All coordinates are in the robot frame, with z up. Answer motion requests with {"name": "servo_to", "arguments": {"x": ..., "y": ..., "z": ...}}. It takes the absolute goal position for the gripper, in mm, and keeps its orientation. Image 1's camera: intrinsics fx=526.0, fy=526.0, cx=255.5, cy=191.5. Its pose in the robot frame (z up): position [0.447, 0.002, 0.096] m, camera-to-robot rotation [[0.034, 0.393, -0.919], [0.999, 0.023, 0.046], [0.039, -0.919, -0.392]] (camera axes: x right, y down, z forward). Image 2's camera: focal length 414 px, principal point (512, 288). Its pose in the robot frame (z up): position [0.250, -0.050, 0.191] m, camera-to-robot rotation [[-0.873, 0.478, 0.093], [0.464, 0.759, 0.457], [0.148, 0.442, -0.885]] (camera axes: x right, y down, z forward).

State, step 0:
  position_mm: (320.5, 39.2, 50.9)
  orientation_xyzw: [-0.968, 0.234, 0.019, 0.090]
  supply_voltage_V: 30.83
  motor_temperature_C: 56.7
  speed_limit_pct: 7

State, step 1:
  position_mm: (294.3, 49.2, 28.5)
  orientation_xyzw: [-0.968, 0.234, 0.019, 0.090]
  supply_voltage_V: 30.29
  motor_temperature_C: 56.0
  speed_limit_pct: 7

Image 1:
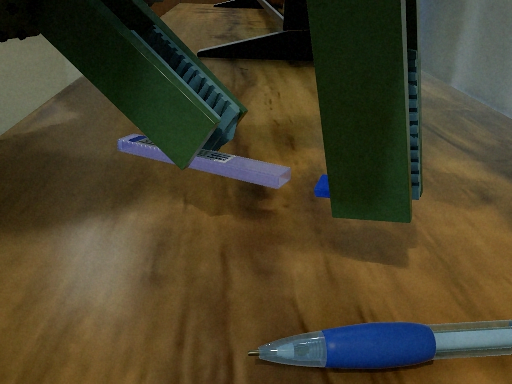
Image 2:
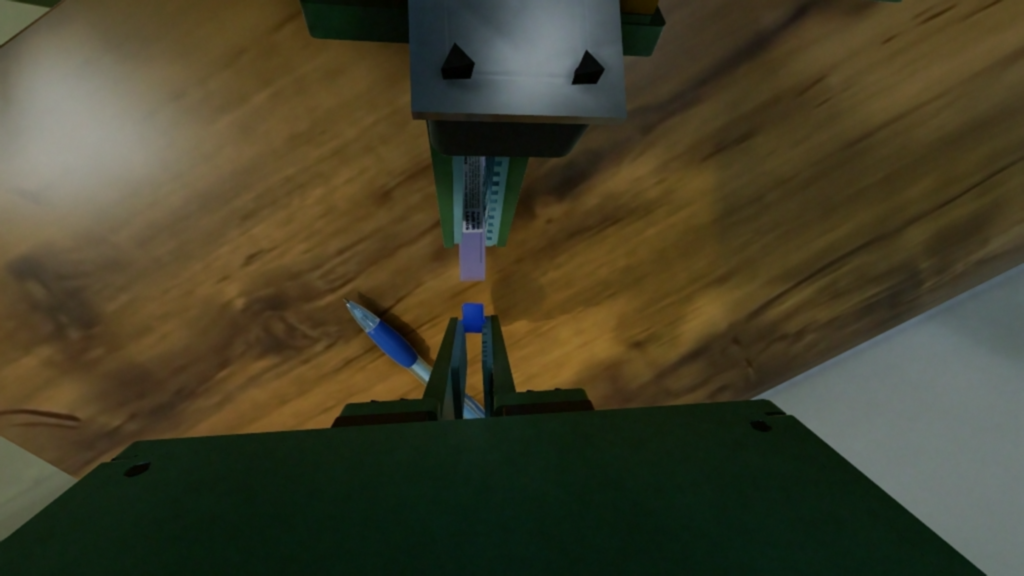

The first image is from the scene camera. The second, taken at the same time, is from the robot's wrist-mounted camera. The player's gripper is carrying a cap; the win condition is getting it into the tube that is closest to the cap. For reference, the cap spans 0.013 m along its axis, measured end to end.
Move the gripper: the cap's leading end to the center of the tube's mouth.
{"name": "servo_to", "arguments": {"x": 288.2, "y": 38.4, "z": 28.4}}

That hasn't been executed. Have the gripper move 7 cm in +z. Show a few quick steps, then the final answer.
Now at (294.3, 49.2, 28.5)
Move by (0.0, 0.0, 70.0)
x: 294.3 + 0.0 = 294.3
y: 49.2 + 0.0 = 49.2
z: 28.5 + 70.0 = 98.5
Final answer: {"name": "servo_to", "arguments": {"x": 294.3, "y": 49.2, "z": 98.5}}

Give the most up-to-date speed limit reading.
7%
